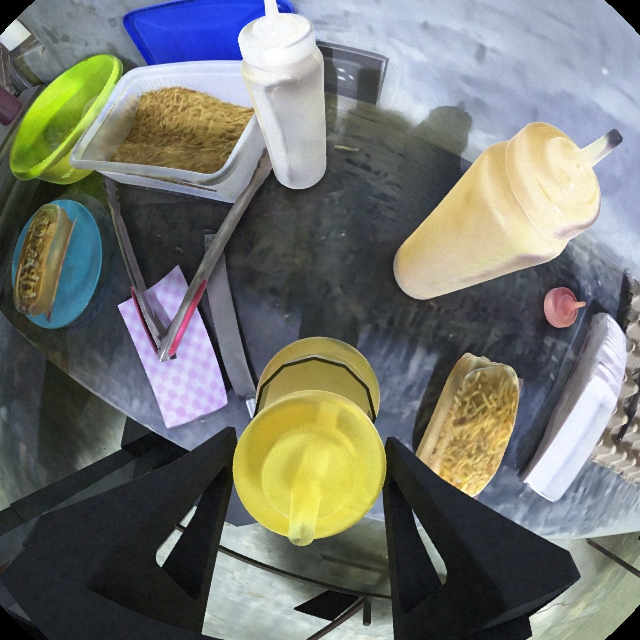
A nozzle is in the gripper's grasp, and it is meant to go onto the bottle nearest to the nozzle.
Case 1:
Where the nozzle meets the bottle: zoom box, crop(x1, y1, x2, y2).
crop(110, 280, 450, 620)
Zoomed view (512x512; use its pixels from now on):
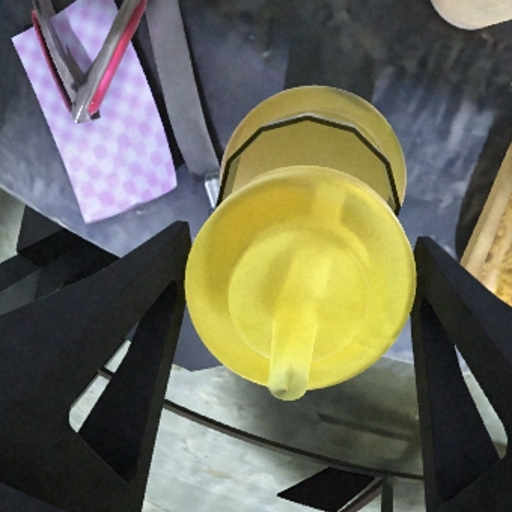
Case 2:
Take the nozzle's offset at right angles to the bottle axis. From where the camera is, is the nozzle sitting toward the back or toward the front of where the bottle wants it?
back
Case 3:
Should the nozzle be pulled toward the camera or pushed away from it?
pulled
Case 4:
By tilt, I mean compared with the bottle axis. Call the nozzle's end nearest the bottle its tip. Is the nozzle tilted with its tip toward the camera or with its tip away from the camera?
It's tilted 4° with its tip away from the camera.
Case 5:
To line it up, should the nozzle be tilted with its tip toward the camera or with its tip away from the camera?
Tilt it 4° with its tip toward the camera.
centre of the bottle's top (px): (308, 208)
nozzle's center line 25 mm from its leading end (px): (297, 311)
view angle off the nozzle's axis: 20 degrees
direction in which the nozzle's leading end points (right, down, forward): [0.00, 0.13, 0.99]
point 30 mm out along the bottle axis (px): (301, 246)
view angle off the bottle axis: 16 degrees
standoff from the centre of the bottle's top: 9.5 mm
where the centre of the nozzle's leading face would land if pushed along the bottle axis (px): (303, 257)
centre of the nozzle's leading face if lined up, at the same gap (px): (306, 218)
